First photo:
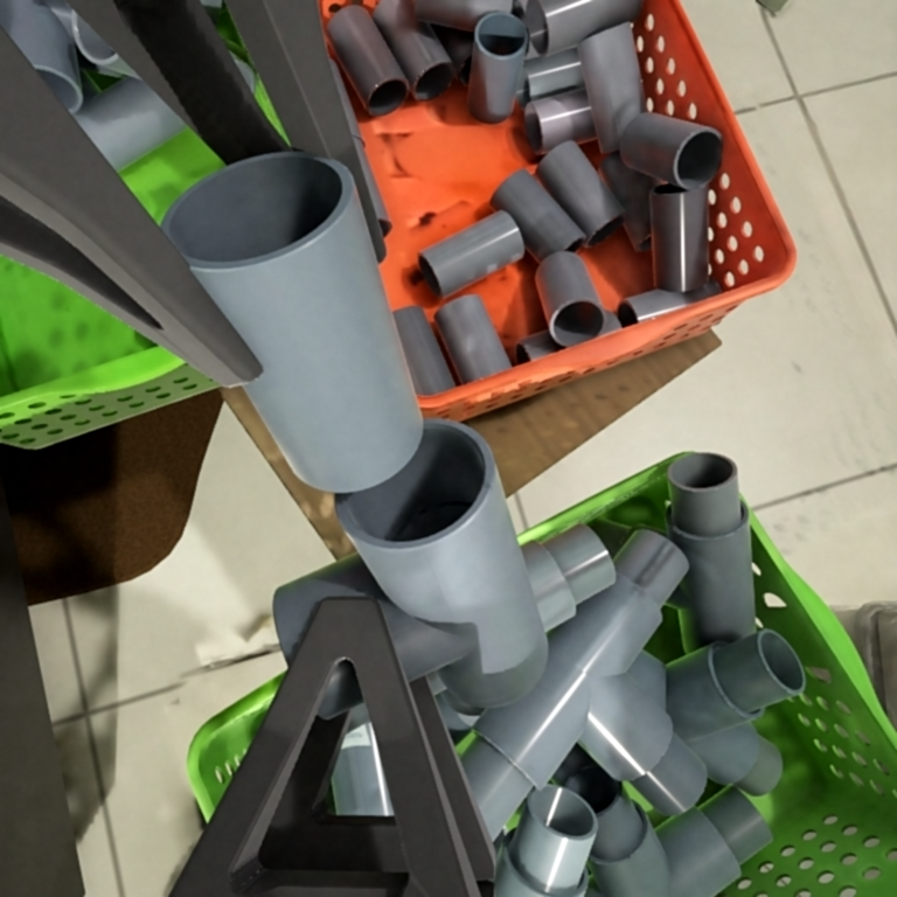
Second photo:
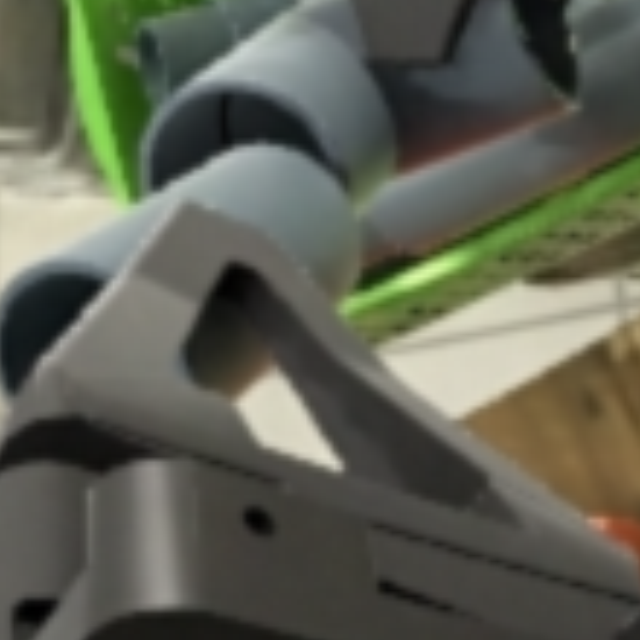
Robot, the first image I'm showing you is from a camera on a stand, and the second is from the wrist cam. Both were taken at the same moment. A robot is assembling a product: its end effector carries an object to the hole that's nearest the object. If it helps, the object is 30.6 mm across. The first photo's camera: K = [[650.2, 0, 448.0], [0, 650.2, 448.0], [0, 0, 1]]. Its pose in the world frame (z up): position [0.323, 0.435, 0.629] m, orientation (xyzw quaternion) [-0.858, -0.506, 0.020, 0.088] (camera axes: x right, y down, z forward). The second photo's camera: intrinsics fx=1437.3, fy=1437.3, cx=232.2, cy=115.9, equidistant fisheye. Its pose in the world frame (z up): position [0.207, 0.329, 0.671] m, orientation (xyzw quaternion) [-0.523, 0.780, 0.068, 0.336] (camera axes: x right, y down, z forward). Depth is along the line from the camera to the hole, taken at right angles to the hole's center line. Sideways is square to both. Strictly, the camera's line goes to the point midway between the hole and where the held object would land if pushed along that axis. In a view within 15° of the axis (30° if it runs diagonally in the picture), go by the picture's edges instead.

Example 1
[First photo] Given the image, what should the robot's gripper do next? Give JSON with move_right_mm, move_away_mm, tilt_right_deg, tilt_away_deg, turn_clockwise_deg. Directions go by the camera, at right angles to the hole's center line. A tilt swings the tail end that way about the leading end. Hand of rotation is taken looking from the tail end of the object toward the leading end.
{"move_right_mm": 7.2, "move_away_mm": -7.8, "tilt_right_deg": -3, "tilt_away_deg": 6, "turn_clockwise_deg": 0}
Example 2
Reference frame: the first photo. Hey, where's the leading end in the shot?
(354, 434)
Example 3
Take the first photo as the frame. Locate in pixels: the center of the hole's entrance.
(412, 478)
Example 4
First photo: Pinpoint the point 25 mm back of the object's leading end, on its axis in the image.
(319, 353)
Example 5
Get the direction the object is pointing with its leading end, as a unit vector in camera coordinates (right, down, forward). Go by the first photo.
[0.15, 0.60, 0.79]
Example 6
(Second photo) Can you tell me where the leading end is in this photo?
(273, 237)
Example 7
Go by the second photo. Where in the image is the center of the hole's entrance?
(241, 185)
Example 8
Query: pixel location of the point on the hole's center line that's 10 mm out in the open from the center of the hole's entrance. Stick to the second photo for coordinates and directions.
(219, 206)
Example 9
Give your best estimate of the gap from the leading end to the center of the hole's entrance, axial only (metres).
0.0128
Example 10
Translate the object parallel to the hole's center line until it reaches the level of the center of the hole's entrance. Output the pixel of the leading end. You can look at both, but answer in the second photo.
(298, 208)
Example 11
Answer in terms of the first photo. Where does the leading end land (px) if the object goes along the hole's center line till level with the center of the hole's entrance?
(373, 470)
